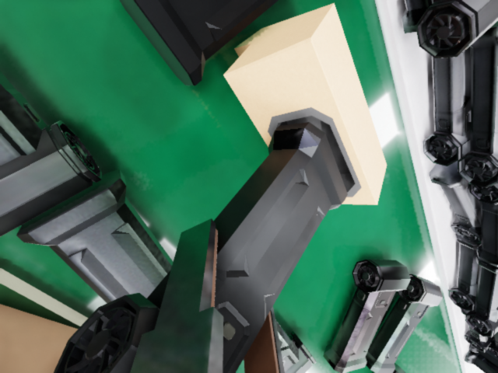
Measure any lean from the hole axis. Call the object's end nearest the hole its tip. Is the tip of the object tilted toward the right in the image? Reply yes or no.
yes
